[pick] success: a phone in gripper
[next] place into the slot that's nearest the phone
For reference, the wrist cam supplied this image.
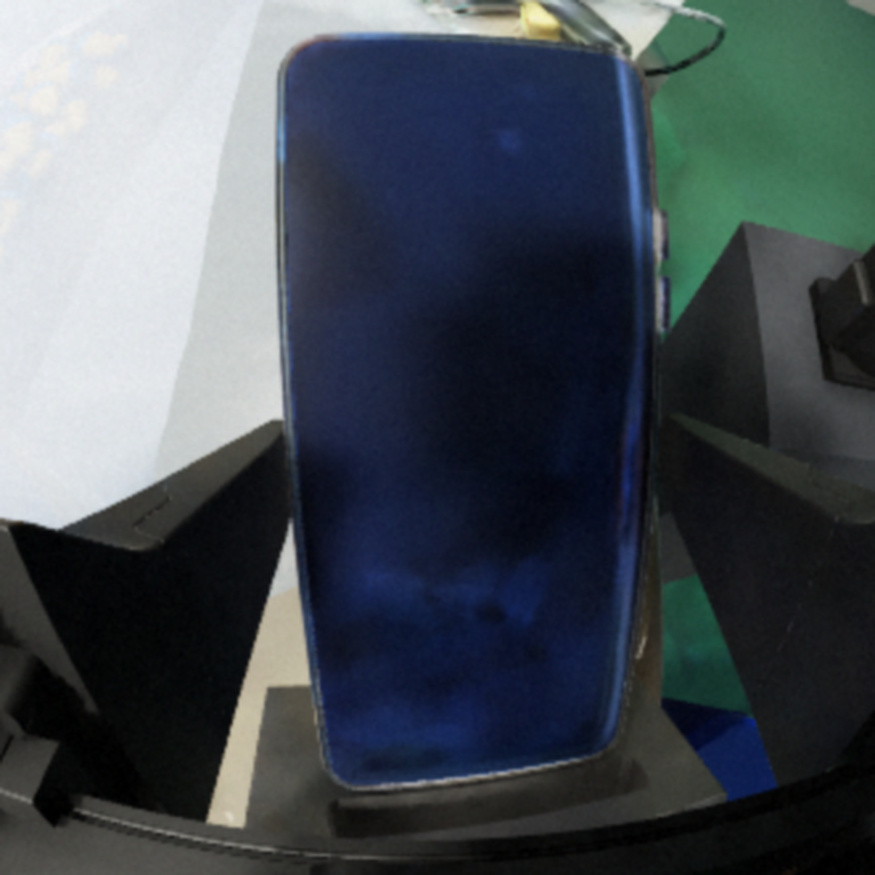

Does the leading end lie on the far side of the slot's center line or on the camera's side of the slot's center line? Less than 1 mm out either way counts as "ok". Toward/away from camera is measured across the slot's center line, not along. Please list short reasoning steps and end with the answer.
Leading end at (476, 771), slot at (492, 802)
Gap along the axis ≈ 0.9 mm
Pushed straight in, it lands at (476, 774)
Its miss has a component of 28.2 px away from the camera
Scale that way ≈ 2.97 px/mm
Offset = 28.2 / 2.97 = 9.5 mm
=> Far side
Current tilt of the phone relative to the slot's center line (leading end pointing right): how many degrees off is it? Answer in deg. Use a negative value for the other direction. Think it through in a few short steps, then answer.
Leading end at (476, 771)
50 mm back along its center line: (480, 596)
If it were straight, that would be at (477, 597)
The difference has a component of 2.5 px right
At about 5.06 px/mm, that's 2.5 / 5.06 = 0.5 mm
Its back end leans asin(0.5 / 50) = 1° that way, so its leading end points left
=> -1
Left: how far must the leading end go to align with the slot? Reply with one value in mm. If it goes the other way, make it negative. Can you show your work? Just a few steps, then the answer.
Leading end at (476, 771), slot at (492, 802)
Gap along the axis ≈ 0.9 mm
Pushed straight in, it lands at (476, 774)
Its miss has a component of 16.7 px left
Scale that way ≈ 4.35 px/mm
Offset = 16.7 / 4.35 = 3.8 mm
=> -3.8
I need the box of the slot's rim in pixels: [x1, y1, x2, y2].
[326, 752, 654, 839]
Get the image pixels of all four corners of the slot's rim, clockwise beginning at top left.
(326, 798), (633, 752), (654, 785), (326, 839)
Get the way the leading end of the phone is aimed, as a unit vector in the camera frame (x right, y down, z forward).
[0.03, 0.99, 0.12]
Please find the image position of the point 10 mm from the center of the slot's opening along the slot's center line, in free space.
(493, 774)
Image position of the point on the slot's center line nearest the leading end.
(492, 799)
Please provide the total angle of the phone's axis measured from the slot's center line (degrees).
1°
